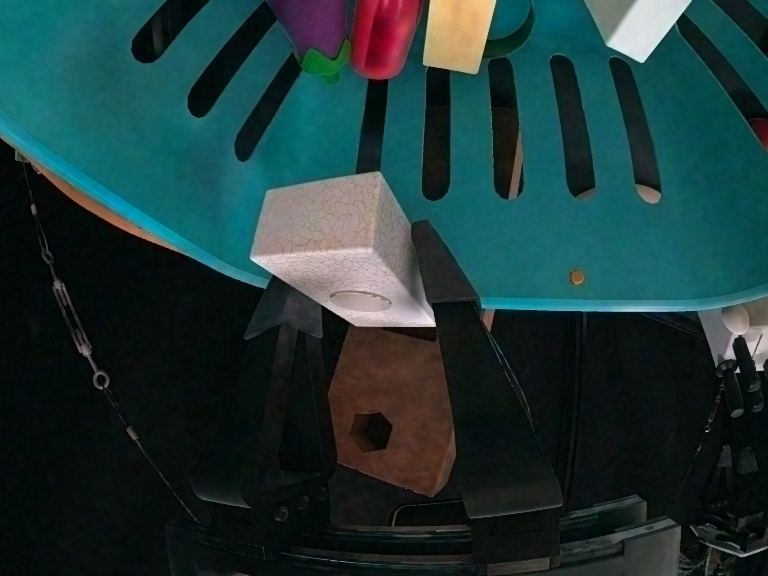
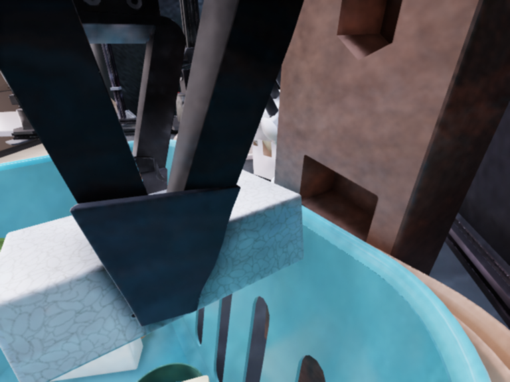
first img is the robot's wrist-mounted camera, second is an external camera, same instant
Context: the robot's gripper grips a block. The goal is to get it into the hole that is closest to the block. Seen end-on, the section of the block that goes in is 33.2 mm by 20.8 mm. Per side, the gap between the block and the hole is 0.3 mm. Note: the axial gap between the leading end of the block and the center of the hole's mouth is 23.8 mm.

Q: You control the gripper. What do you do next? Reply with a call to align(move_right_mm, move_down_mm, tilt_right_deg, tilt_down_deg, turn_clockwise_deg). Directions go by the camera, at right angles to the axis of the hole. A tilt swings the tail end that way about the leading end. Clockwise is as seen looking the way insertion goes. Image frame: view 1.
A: align(-3.2, -3.0, 0, 0, 12)

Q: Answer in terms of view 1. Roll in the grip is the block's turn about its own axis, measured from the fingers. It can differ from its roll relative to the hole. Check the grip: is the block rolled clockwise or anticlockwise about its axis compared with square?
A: Clockwise
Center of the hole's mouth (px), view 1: (406, 311)
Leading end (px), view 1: (397, 301)
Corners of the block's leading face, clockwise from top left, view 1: (361, 278), (439, 275), (437, 327), (355, 326)
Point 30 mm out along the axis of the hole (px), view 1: (384, 290)
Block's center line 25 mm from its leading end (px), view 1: (374, 279)
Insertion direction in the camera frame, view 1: [0.33, 0.33, 0.88]
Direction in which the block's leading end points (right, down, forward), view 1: [0.33, 0.33, 0.88]
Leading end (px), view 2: (270, 209)
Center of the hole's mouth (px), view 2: (332, 199)
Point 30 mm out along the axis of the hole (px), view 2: (260, 226)
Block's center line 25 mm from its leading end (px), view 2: (198, 235)
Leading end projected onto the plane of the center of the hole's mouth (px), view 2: (325, 189)
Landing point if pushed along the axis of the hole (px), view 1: (413, 317)

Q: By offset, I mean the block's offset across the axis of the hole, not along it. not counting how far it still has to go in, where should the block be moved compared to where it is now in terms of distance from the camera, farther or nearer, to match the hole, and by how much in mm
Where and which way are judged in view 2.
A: nearer, 1.6 mm

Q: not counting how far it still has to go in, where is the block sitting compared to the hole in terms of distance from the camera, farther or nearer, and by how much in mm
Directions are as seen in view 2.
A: farther, 1.6 mm
